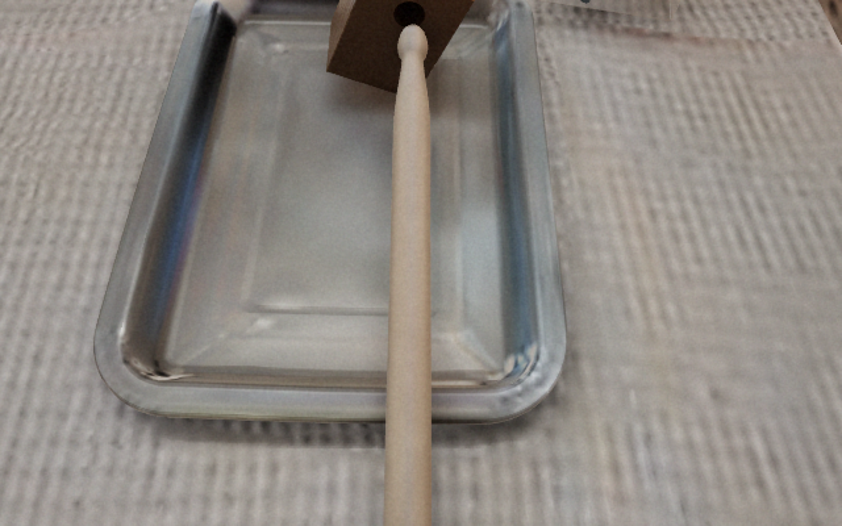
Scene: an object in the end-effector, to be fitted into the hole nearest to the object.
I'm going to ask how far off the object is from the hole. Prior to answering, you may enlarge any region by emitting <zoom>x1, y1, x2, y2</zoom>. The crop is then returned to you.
<zoom>350, 0, 500, 150</zoom>
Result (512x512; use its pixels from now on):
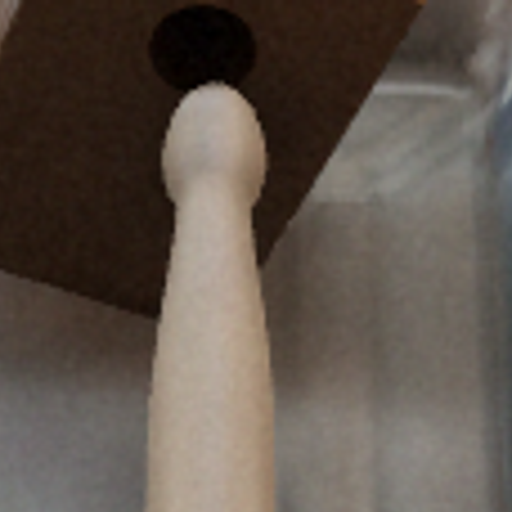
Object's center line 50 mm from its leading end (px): (212, 407)
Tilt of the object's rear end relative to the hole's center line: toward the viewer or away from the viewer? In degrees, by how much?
Away, 5°
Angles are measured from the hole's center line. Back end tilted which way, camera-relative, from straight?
Away from the camera.
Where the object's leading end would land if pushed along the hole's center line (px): (215, 53)
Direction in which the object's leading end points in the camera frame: [0.00, -0.92, 0.39]
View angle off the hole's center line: 39°
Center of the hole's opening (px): (202, 51)
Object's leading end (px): (215, 96)
